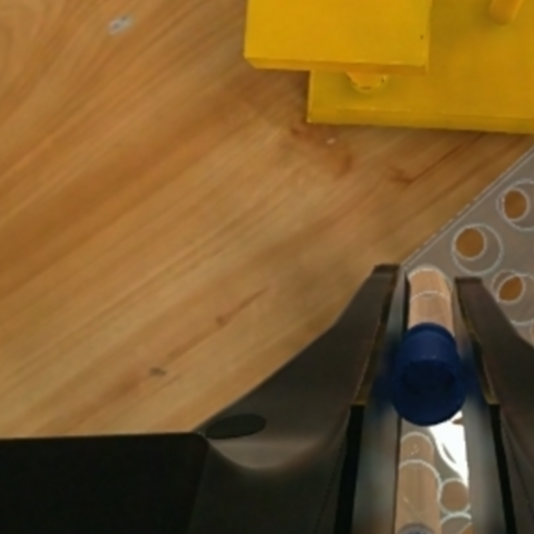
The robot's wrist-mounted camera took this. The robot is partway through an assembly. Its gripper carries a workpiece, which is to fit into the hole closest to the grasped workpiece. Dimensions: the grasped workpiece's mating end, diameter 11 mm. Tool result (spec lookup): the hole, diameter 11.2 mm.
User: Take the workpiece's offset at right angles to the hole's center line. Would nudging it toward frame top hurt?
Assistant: No

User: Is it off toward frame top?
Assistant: No

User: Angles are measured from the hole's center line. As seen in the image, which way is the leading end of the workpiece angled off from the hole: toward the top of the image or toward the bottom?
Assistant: top

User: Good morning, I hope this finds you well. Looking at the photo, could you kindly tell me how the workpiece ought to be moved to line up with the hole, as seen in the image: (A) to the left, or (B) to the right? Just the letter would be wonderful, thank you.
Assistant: B

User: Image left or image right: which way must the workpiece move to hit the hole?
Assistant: Image right
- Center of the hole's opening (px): (430, 319)
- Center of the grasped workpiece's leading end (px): (428, 345)
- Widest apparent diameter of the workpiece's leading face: 57 px
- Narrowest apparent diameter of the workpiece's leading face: 52 px
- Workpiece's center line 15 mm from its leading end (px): (427, 388)
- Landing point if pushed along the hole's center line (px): (427, 330)
